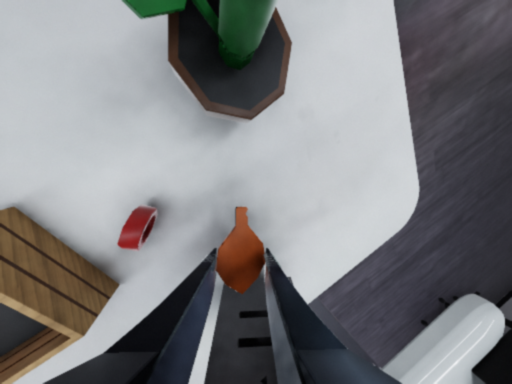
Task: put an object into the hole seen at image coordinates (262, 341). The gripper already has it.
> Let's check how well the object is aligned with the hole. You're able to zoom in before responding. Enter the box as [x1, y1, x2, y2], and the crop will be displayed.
[150, 184, 350, 384]
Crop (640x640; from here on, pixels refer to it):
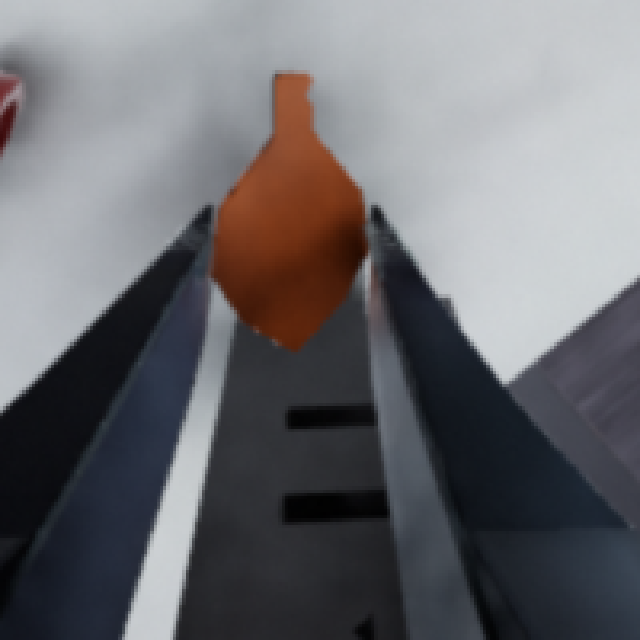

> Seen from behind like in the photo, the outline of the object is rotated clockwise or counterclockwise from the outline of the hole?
counterclockwise

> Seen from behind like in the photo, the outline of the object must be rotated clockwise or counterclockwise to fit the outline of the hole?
clockwise

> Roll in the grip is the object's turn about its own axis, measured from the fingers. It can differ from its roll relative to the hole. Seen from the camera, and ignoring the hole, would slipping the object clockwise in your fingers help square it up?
Yes

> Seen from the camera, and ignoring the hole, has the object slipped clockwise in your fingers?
No

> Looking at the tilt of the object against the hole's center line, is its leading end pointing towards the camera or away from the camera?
Towards

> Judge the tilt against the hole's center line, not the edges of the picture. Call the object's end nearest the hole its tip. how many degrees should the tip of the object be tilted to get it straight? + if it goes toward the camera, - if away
-14°

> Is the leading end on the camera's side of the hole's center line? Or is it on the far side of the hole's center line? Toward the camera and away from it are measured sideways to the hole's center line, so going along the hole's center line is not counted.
Far side

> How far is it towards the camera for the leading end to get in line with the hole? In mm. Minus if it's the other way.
11.0
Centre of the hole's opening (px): (358, 504)
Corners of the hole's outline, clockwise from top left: (280, 494), (434, 486), (440, 515), (278, 524)
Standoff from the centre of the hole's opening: 28.3 mm
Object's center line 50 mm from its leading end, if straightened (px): (284, 131)
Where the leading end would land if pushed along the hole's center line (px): (298, 447)
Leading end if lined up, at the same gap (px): (359, 399)
